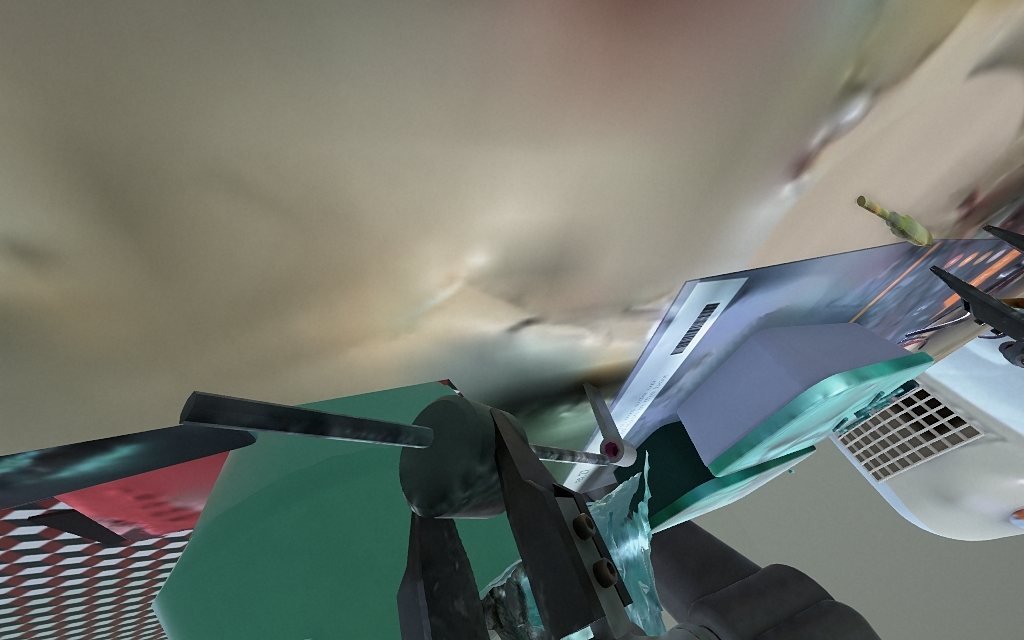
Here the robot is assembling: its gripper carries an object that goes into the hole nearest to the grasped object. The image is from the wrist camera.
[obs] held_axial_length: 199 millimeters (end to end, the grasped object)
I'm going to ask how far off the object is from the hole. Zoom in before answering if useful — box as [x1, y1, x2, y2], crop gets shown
[540, 410, 640, 510]
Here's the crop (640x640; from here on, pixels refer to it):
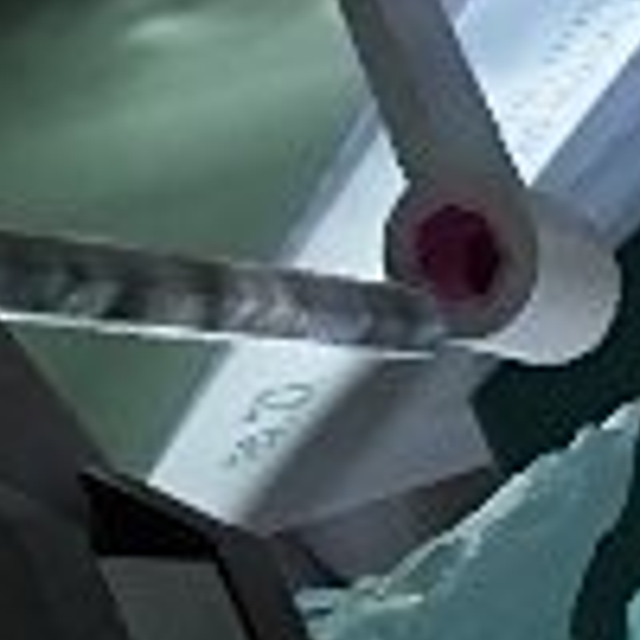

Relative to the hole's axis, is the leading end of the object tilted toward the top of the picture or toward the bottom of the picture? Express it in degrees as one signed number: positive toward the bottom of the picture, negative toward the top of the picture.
0

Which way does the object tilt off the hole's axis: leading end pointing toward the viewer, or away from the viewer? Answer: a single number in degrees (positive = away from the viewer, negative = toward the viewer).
-2

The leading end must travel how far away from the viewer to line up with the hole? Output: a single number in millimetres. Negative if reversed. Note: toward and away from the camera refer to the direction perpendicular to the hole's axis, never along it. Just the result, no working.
2.2

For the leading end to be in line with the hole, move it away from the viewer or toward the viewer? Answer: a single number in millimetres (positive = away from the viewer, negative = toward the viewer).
2.2
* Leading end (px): [414, 324]
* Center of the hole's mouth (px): [458, 252]
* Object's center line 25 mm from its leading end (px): [286, 289]
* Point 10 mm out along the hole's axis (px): [417, 239]
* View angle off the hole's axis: 23 deg
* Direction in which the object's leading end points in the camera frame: [0.61, 0.38, 0.69]
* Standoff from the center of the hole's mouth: 12.2 mm
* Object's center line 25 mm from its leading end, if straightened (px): [294, 293]
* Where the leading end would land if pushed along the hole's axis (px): [465, 337]
